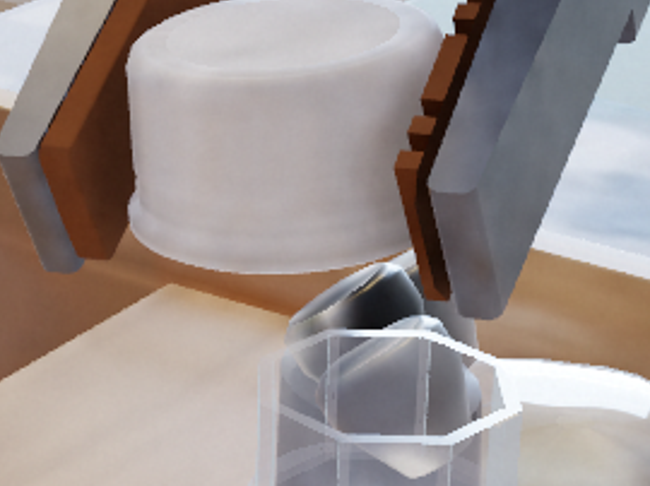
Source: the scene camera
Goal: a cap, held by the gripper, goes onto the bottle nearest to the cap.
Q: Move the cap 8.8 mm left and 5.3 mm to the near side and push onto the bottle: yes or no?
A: No. That move goes the wrong way. Tilt the cap's top 6 degrees right, pivoting on its lower end. Shift the cap 8.8 mm right and 5.3 mm to the near side. Then slide it straight on.
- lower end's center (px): [297, 210]
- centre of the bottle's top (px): [387, 383]
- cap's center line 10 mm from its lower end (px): [288, 106]
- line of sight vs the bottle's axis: 64 degrees
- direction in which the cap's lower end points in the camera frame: [0.12, 0.93, 0.36]
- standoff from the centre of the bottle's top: 14.3 mm
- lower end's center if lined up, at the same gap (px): [395, 236]
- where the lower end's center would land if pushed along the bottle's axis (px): [292, 353]
